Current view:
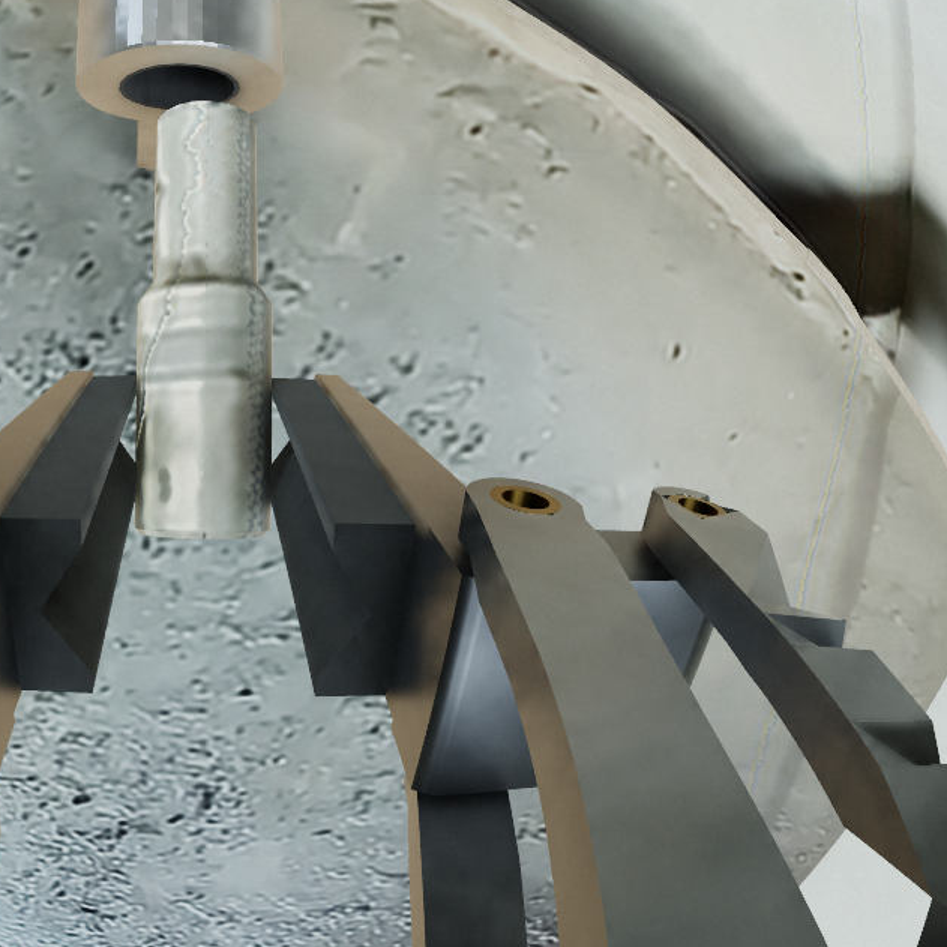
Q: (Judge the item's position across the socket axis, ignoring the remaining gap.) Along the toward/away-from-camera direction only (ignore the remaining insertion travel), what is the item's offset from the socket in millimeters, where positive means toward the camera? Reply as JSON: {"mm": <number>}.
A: {"mm": 3}

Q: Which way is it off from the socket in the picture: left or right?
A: Right

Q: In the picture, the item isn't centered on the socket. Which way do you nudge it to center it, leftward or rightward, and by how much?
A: Leftward, 5 mm

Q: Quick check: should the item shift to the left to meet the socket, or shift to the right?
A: It should shift to the left.

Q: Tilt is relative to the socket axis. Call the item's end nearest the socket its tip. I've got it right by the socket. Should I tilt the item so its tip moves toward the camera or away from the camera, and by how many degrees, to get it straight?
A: Tip toward the camera, 7.2°

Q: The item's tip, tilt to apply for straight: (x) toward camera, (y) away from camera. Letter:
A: x
